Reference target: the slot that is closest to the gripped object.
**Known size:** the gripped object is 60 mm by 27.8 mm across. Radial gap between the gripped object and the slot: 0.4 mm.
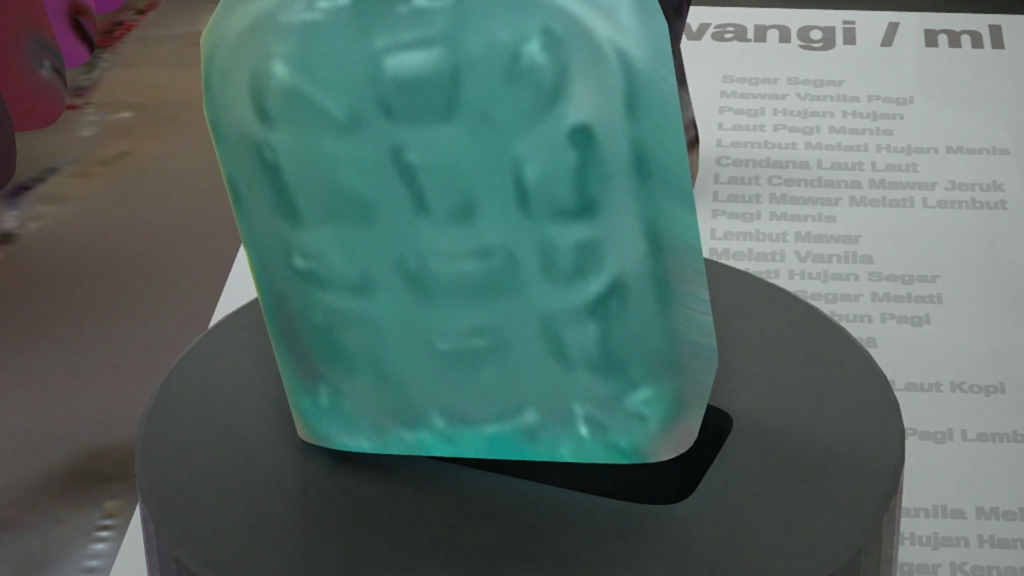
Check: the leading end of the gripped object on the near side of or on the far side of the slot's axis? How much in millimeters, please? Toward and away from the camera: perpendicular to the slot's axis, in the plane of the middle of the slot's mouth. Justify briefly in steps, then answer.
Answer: Leading end at (508, 401), slot at (519, 418)
Gap along the axis ≈ 4.5 mm
Pushed straight in, it lands at (509, 427)
Its miss has a component of 9.1 px to the near side
Scale that way ≈ 3.8 px/mm
Offset = 9.1 / 3.8 = 2.4 mm
Answer: Near side, 2.4 mm

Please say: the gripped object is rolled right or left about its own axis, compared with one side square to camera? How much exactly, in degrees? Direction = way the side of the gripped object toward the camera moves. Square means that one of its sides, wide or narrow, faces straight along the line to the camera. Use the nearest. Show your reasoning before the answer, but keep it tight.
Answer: Across its leading end, its midline runs from (319, 394) to (708, 409)
Square to the camera, that would run from (309, 446) to (707, 357)
So it's rolled about 23° left
Answer: Left, 23°

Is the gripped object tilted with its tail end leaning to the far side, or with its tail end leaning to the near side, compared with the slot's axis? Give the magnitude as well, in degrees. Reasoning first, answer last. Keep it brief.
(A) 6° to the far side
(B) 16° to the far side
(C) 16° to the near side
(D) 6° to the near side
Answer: If it were straight, the gripped object would be seen about 57° from end-on
It's seen about 51° from end-on
Its tail end leans 57 - 51 = 6° to the near side, so its leading end points to the far side
Answer: D

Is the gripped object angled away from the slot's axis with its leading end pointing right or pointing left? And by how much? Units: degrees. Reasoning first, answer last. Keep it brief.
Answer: Leading end at (508, 401)
50 mm back along its center line: (445, 117)
If it were straight, that would be at (500, 92)
The difference has a component of 54.9 px left
At about 7.44 px/mm, that's 54.9 / 7.44 = 7.4 mm
Its tail end leans asin(7.4 / 50) = 9° that way, so its leading end points right
Answer: Right, 9°

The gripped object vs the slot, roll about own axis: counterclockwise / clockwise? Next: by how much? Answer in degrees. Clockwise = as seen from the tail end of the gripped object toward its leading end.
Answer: Counterclockwise, 8°

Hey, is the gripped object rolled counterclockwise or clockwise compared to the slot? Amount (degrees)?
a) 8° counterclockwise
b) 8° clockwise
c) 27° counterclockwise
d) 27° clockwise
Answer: a

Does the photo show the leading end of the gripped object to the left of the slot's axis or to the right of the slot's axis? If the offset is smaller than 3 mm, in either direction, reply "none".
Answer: none

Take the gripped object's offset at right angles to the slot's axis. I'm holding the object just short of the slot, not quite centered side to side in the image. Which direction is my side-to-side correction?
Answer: Rightward.

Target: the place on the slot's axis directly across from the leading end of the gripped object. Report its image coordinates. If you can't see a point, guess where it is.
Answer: (518, 392)
